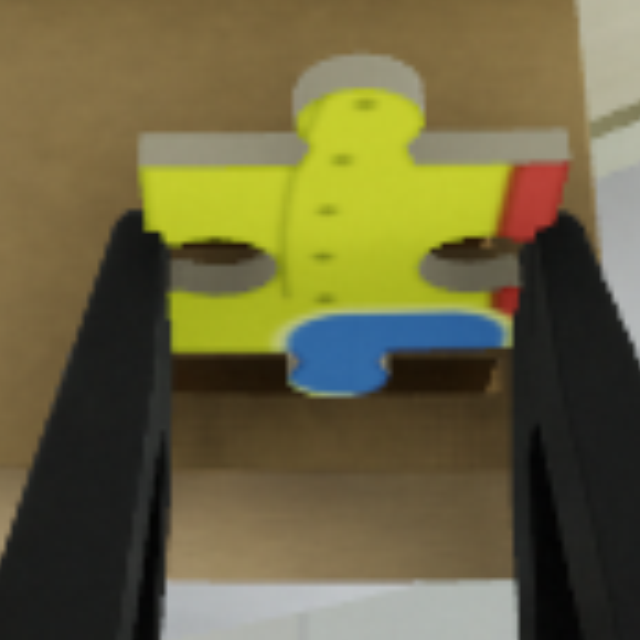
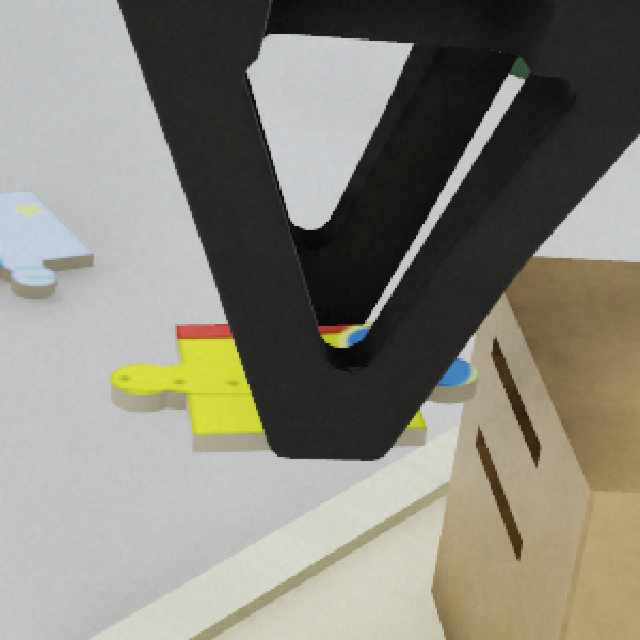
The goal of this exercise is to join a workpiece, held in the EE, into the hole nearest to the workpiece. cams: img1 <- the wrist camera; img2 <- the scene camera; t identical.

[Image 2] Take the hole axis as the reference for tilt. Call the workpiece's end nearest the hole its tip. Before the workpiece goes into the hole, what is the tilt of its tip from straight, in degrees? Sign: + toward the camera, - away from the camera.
+2°
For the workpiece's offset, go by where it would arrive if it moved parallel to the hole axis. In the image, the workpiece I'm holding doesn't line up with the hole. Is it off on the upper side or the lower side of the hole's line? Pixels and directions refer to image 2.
upper
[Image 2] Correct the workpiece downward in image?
Yes
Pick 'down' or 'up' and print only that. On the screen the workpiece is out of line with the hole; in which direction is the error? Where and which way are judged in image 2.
up
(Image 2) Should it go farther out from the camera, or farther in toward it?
Farther out from the camera, 1.2 mm.
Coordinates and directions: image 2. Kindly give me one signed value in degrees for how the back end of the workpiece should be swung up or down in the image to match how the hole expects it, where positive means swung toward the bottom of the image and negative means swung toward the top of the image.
-4°
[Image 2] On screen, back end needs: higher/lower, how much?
Higher, 4°
